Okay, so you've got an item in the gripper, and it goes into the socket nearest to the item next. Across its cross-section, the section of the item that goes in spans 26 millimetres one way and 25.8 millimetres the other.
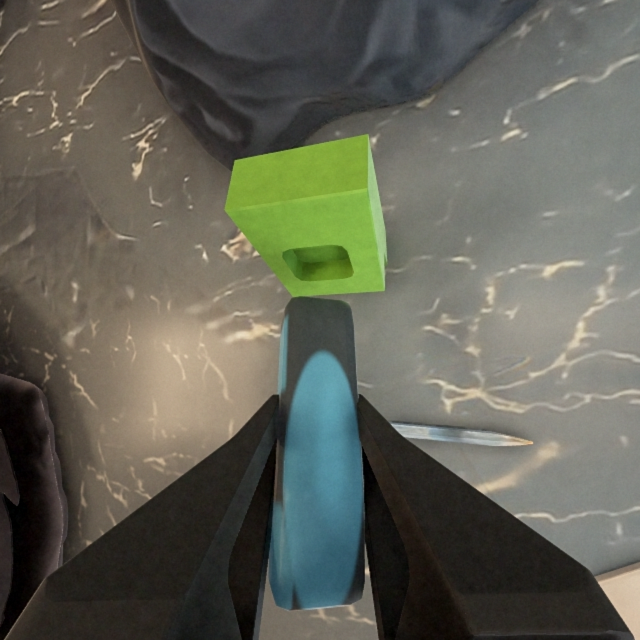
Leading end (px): (315, 308)
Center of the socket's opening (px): (319, 265)
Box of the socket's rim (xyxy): [277, 243, 356, 282]
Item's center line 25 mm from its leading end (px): (315, 367)
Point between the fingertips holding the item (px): (316, 407)
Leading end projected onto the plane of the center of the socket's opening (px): (318, 267)

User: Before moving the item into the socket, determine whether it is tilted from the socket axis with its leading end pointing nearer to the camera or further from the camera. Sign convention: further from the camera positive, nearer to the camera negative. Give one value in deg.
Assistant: +6

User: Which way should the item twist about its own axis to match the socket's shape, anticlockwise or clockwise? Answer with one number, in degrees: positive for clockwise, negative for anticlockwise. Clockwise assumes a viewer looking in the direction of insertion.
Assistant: -27

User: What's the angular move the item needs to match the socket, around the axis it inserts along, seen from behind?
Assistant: 27 degrees counterclockwise

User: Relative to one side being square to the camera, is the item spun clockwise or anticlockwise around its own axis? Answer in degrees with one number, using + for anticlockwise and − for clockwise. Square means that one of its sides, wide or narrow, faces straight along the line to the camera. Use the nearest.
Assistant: -12

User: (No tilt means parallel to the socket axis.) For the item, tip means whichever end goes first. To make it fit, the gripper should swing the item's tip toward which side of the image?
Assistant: Right

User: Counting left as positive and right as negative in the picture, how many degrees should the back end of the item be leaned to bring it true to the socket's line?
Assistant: 4°

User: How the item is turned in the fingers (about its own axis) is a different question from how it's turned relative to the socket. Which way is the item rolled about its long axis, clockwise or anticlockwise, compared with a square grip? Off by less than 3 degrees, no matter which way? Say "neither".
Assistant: Clockwise

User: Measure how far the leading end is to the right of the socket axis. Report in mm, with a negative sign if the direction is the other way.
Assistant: -0.2
